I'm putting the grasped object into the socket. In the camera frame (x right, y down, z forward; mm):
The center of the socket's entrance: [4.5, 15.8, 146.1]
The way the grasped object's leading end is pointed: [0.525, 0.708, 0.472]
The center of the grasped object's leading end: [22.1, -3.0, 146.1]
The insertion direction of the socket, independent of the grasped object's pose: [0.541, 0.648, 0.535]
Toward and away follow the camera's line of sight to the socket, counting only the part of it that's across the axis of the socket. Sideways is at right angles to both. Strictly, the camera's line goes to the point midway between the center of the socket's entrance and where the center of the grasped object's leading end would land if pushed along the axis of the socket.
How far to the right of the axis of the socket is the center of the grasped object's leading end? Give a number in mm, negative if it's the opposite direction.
25.4

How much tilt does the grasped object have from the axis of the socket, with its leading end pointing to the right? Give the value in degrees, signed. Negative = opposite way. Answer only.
-3

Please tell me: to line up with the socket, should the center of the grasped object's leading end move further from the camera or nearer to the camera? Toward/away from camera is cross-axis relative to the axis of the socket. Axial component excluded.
Nearer

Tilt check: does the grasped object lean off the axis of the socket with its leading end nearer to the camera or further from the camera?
Nearer
